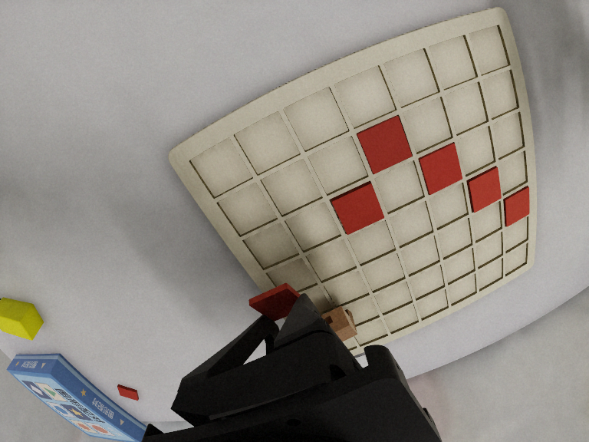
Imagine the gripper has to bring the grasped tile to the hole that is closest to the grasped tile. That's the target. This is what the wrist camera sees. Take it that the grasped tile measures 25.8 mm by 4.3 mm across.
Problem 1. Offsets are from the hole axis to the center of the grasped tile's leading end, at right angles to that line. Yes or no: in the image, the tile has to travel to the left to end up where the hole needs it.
No

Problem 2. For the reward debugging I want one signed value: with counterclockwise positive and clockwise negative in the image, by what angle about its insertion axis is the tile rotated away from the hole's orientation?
-7°

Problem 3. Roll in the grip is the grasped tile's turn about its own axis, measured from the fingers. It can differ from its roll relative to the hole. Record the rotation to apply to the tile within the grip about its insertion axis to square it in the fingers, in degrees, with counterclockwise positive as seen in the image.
+6°

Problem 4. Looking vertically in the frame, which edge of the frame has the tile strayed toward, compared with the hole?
The top edge

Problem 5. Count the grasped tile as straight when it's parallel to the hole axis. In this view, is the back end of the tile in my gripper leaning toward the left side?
Yes

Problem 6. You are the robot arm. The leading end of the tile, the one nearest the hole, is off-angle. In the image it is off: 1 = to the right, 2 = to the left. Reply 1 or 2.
1

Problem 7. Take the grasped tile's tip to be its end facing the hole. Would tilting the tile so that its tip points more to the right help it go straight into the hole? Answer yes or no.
no

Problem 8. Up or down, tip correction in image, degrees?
Up 4°

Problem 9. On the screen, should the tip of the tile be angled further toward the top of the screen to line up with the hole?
Yes
